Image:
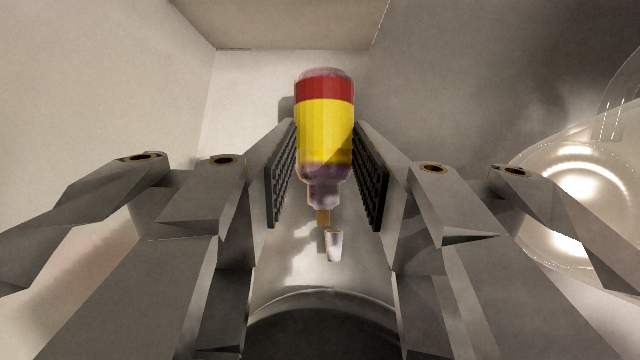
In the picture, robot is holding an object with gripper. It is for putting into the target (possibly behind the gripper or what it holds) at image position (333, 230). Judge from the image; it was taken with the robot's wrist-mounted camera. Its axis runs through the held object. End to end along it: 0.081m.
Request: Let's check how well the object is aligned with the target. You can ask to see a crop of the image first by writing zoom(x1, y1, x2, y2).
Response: zoom(260, 160, 360, 260)
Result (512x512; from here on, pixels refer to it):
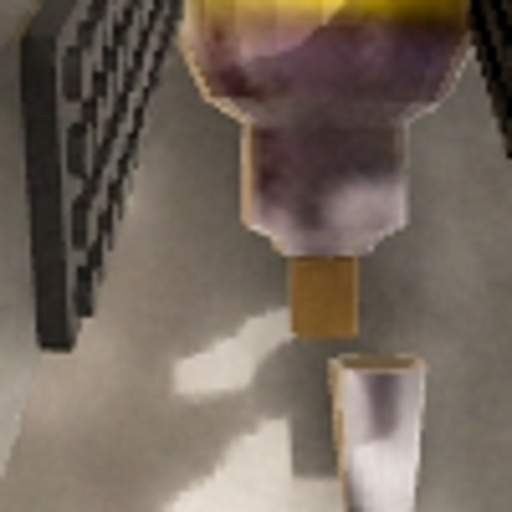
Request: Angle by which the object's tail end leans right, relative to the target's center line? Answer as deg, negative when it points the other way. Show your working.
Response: Leading end at (323, 331)
30 mm back along its center line: (325, 52)
If it were straight, that would be at (324, 52)
The difference has a component of 1.3 px right
At about 9.31 px/mm, that's 1.3 / 9.31 = 0.1 mm
Its tail end leans asin(0.1 / 30) = 0° that way
So: 0
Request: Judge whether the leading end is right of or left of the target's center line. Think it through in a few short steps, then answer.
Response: Leading end at (323, 331), target at (377, 362)
Gap along the axis ≈ 3.9 mm
Pushed straight in, it lands at (323, 368)
Its miss has a component of 54.1 px left
Scale that way ≈ 9.21 px/mm
Offset = 54.1 / 9.21 = 5.9 mm
So: left
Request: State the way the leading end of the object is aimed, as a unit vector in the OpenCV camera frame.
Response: [-0.01, 1.00, 0.01]
